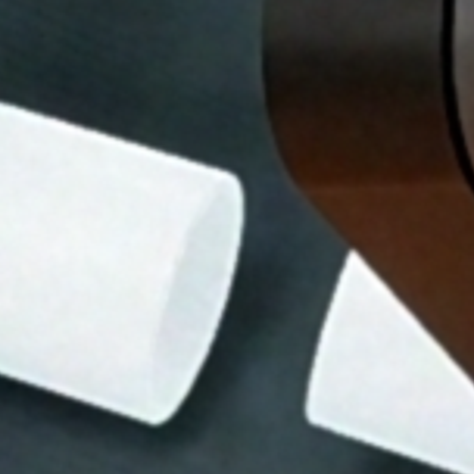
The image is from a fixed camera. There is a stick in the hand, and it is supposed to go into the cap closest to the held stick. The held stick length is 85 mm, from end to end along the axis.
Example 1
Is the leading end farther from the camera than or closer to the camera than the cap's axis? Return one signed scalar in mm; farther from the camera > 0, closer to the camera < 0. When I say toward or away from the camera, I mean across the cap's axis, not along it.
-11.9

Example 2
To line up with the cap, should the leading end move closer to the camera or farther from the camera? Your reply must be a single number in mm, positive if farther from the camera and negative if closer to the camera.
11.9

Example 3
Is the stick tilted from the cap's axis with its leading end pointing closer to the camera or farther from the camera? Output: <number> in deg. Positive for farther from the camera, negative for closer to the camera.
-2

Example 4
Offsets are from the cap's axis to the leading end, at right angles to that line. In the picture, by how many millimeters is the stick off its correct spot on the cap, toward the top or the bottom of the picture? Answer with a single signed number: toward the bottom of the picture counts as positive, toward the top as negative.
-3.5 mm
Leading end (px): (347, 306)
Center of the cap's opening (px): (195, 300)
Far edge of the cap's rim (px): (220, 307)
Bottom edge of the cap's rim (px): (161, 409)
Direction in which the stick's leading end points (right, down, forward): [-0.93, -0.33, 0.17]
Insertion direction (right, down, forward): [-0.93, -0.32, 0.20]
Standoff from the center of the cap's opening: 15.5 mm
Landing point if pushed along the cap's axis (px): (176, 252)
